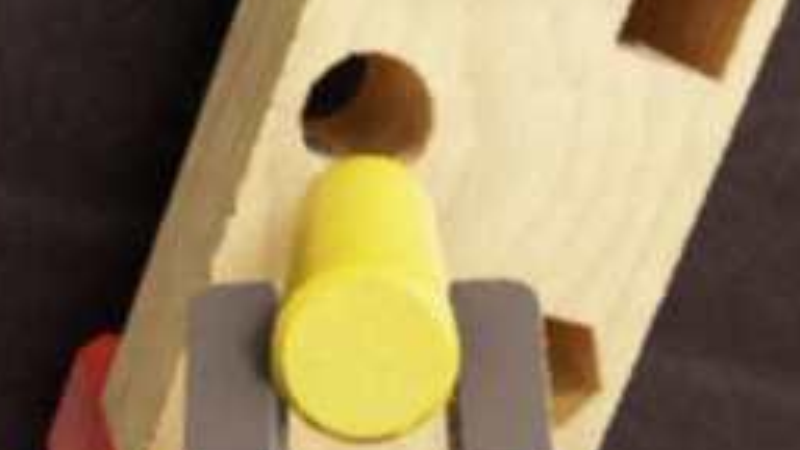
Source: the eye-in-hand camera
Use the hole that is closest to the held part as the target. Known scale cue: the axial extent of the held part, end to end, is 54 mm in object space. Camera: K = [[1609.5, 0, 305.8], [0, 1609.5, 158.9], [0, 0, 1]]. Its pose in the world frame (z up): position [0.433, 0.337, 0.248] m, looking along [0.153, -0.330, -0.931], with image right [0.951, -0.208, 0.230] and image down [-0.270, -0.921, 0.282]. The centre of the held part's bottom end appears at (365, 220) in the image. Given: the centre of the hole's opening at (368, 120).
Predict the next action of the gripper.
Swing the held part's tail end 15.3° right and 6.8° toward the bottom of the picture, pivoting on its leading end. Shift the held part 2.0 mm right and 10.1 mm toward the top of the picture. Then slide it straight in.

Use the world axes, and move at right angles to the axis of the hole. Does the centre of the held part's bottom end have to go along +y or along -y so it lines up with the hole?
+y

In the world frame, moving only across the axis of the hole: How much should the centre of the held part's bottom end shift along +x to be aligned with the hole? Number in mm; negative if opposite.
4.1

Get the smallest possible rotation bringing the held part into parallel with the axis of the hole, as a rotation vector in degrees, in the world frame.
[10, 14, 0]

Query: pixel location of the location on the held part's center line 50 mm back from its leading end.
(365, 344)

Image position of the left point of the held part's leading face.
(298, 221)

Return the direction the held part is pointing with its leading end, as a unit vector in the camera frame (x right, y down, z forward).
[0.04, -0.17, 0.98]

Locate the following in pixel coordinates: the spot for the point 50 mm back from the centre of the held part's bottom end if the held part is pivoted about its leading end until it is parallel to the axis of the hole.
(518, 403)

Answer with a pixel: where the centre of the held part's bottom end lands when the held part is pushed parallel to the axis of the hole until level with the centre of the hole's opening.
(351, 203)
